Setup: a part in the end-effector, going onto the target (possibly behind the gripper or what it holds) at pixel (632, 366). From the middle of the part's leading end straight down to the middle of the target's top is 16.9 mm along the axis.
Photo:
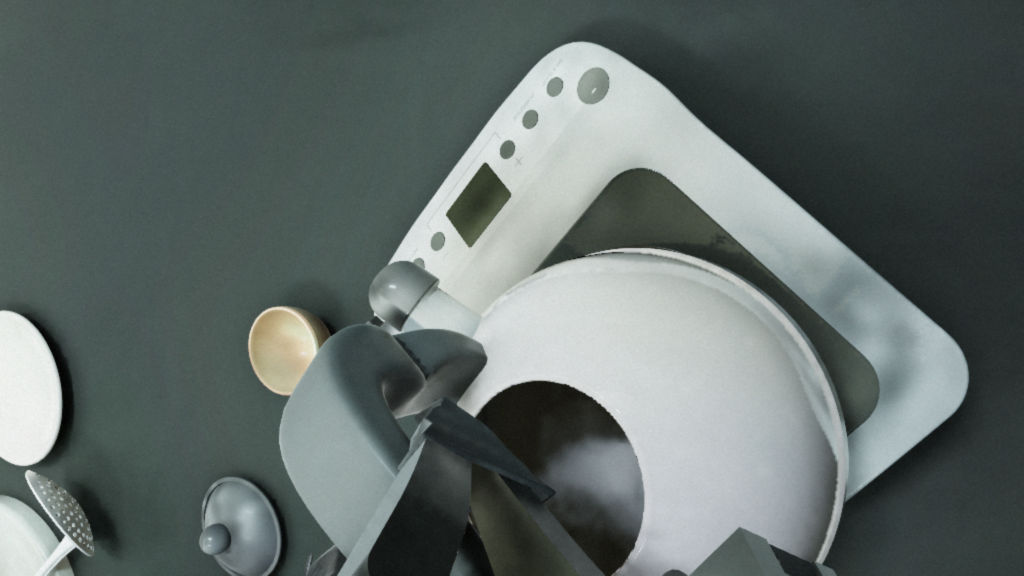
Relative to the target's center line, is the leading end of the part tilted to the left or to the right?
Right
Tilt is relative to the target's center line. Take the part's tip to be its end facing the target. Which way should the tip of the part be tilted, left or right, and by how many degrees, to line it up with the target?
Left, 5 degrees
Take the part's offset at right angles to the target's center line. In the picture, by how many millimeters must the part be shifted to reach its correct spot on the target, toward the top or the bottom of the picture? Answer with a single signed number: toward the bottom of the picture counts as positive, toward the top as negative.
-20 mm
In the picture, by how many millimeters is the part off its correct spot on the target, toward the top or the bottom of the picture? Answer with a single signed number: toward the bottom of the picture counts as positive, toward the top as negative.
+20 mm
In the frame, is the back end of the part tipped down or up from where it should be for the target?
up
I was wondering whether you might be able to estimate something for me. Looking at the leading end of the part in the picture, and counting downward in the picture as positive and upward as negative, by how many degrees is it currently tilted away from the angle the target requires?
+6°
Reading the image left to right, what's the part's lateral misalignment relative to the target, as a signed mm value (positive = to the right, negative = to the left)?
+9 mm
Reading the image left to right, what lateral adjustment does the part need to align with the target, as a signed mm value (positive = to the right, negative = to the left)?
-9 mm
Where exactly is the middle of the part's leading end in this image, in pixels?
[642, 438]
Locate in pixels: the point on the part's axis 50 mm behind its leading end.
[575, 470]
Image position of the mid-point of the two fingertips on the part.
[417, 454]
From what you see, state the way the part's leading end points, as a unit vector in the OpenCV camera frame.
[0.52, 0.00, 0.86]
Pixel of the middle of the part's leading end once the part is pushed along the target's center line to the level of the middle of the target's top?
[656, 425]
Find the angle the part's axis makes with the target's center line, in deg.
8°
